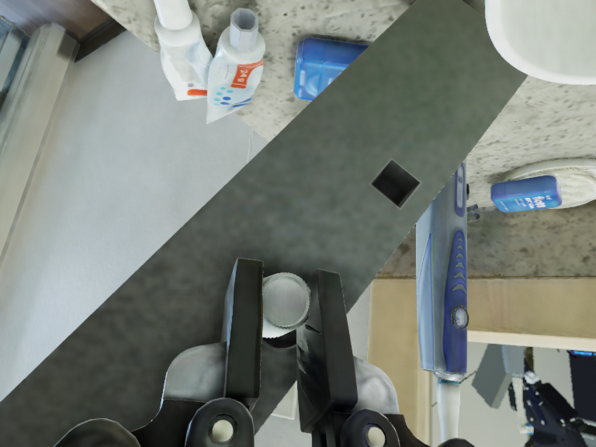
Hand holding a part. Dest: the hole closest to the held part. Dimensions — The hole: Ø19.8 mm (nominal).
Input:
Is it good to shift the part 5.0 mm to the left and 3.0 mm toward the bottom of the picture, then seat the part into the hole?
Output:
Not yet. That move goes the wrong way. Swing the part's tail end 7° to the left, pivoting on its leading end. Shift the part 5.0 mm to the right and 3.0 mm toward the bottom of the picture. Then slide it straight in.
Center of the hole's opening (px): x=285, y=316
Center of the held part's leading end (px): x=270, y=307
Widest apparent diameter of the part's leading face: 61 px
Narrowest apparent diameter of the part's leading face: 58 px
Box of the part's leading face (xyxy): [240, 277, 299, 338]
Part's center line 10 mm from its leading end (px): x=277, y=304
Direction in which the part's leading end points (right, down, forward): [-0.28, 0.27, 0.92]
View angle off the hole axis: 8°
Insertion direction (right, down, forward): [-0.15, 0.29, 0.95]
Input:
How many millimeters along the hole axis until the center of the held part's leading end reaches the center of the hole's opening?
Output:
Unclear when looking along the axis: about 0 to 10 mm. A side view would settle it.
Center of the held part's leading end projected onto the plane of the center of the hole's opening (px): x=270, y=307
